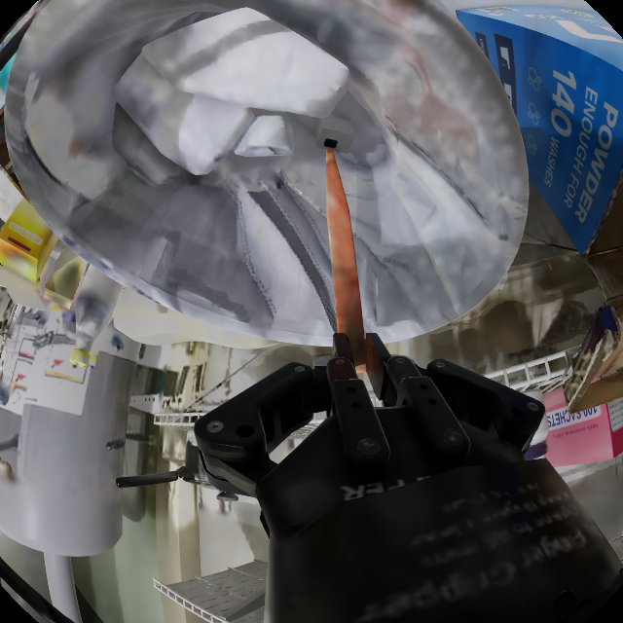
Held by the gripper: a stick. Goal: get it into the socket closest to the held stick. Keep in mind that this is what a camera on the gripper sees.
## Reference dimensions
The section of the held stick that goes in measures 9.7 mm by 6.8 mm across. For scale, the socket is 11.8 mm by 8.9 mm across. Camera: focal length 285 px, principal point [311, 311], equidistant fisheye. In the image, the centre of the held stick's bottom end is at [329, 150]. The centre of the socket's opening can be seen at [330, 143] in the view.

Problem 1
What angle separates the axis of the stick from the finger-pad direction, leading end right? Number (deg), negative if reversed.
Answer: -2
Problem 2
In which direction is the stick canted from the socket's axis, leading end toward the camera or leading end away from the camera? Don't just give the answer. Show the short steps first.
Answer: If it were straight, the stick would be seen about 29° from end-on
It's seen about 36° from end-on
Its rear end leans 36 - 29 = 7° away from the camera, so its leading end points toward the camera
Answer: toward
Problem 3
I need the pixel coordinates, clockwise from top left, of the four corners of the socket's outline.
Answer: [326, 138], [337, 141], [335, 148], [323, 145]
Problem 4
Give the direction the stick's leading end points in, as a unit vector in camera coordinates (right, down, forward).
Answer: [-0.04, -0.93, 0.37]
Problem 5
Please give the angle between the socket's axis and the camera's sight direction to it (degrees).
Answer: 28°
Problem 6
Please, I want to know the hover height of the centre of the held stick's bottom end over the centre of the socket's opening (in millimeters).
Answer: 15.0 mm
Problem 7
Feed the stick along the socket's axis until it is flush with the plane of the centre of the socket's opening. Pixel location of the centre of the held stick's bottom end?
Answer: [328, 143]
